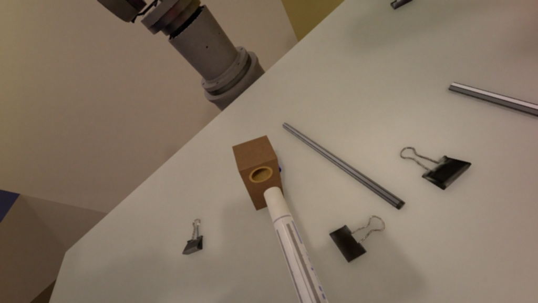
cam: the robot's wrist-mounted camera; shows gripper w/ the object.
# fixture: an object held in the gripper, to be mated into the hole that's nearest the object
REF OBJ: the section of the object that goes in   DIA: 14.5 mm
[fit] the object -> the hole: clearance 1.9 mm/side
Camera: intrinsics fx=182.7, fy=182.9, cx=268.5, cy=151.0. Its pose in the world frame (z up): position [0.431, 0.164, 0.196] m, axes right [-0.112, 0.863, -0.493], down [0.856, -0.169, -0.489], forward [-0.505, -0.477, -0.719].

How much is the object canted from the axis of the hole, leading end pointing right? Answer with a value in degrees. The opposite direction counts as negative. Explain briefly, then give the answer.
Leading end at (271, 191)
50 mm back along its center line: (295, 255)
If it were straight, that would be at (296, 255)
The difference has a component of 0.4 px left
At about 1.54 px/mm, that's 0.4 / 1.54 = 0.3 mm
Its tail end leans asin(0.3 / 50) = 0° that way
So: 0
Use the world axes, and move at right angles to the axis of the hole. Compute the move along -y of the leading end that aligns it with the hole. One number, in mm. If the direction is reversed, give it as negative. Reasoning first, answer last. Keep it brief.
Move right ≈ -3.6 mm, along [-0.44, 0.83, -0.34]
Move farther from the camera ≈ 3.7 mm, along [0.16, -0.30, -0.94]
y: -3.6 × 0.83 + 3.7 × -0.3 = -4.1 mm
So: 4.1
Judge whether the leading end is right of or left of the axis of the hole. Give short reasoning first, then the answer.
Leading end at (271, 191), hole at (261, 174)
Gap along the axis ≈ 22.9 mm
Pushed straight in, it lands at (263, 171)
Its miss has a component of 3.9 px right
Scale that way ≈ 1.08 px/mm
Offset = 3.9 / 1.08 = 3.6 mm
So: Right
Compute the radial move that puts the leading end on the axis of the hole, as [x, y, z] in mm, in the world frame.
[2.2, -4.1, -2.2]
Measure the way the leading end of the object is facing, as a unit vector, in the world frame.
[-0.88, -0.47, -0.01]
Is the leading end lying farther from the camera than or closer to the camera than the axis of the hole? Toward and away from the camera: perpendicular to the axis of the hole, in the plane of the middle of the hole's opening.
Closer
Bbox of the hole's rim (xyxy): [251, 168, 270, 181]
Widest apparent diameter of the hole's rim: 20 px
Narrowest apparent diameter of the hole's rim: 12 px
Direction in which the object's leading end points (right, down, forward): [-0.30, -0.67, 0.68]
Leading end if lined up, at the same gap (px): (268, 195)
